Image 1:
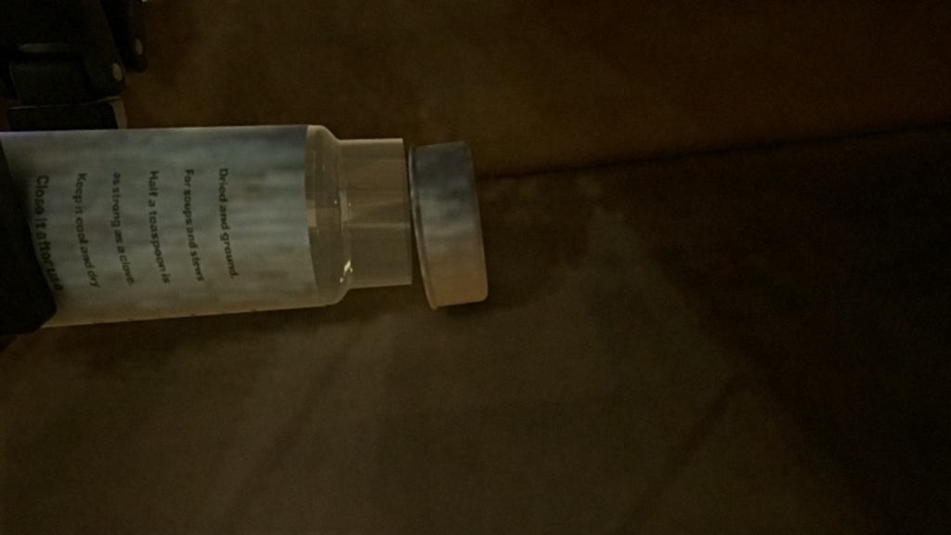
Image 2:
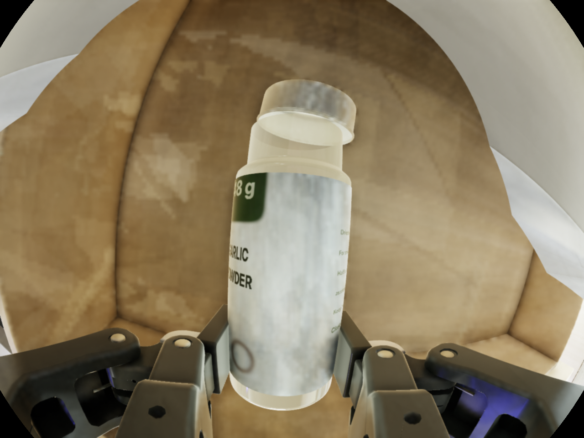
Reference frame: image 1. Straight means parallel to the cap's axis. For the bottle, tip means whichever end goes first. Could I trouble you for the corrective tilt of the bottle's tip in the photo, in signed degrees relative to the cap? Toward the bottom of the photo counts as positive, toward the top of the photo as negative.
-4°

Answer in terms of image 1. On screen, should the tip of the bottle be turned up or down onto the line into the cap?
up

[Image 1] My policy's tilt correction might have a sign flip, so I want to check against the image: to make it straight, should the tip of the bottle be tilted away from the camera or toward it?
The tip should be tilted toward the camera.

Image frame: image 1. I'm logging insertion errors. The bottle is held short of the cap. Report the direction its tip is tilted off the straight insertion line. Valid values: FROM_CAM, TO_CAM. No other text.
FROM_CAM

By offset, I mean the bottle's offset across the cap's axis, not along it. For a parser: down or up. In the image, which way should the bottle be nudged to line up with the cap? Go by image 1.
down

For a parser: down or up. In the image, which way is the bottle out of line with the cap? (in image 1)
up

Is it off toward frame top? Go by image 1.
Yes

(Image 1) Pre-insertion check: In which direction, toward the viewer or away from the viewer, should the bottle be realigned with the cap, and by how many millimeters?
Toward the viewer, 1.6 mm

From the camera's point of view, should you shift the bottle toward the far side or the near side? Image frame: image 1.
The near side
